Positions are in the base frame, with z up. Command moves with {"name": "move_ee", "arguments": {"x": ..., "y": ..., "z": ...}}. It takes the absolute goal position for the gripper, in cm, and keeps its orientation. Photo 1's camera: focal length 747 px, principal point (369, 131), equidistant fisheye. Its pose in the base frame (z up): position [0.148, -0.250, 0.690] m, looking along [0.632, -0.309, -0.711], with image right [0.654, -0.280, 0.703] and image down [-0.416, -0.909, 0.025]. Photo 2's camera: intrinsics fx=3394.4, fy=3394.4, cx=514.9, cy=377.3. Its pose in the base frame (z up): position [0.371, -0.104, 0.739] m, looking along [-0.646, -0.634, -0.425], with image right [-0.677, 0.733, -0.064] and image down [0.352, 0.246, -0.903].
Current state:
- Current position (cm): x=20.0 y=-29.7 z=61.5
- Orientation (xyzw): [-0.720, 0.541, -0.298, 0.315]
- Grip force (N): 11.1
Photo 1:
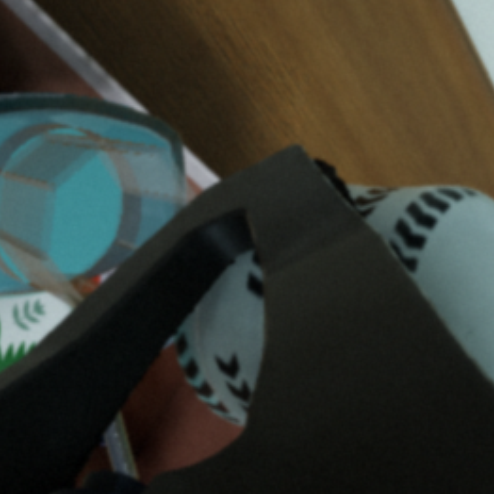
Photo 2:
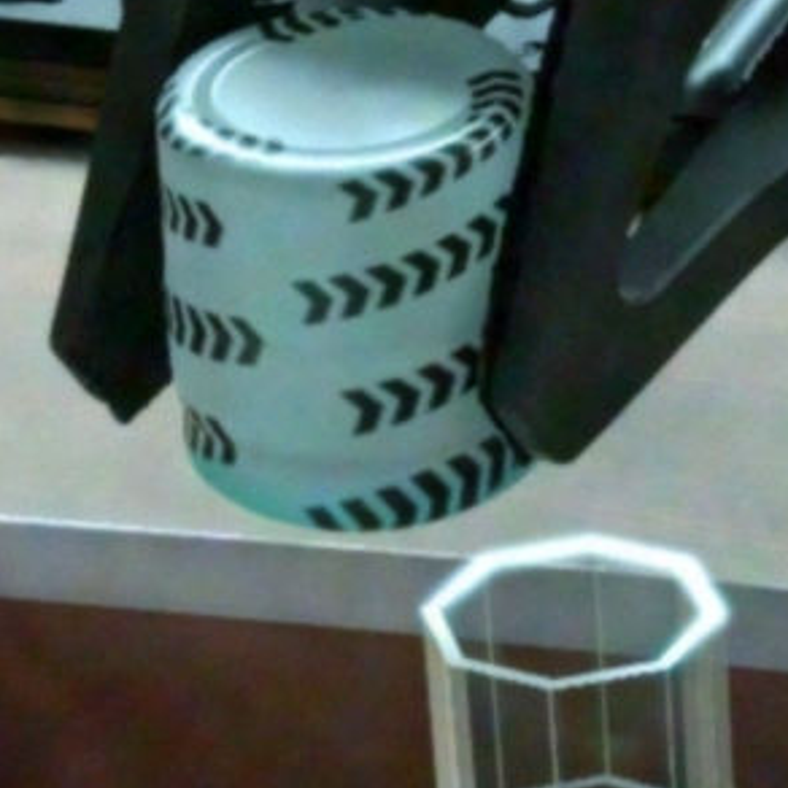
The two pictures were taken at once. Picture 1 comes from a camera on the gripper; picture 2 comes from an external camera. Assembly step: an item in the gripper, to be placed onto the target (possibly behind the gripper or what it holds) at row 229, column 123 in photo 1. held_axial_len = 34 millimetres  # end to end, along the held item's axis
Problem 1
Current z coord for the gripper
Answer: 61.5 cm

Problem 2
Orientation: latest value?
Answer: [-0.720, 0.541, -0.298, 0.315]

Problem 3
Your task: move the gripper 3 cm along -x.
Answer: {"name": "move_ee", "arguments": {"x": 17.0, "y": -29.7, "z": 61.5}}

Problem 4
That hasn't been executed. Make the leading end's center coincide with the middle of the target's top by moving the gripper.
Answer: {"name": "move_ee", "arguments": {"x": 19.2, "y": -28.2, "z": 59.9}}
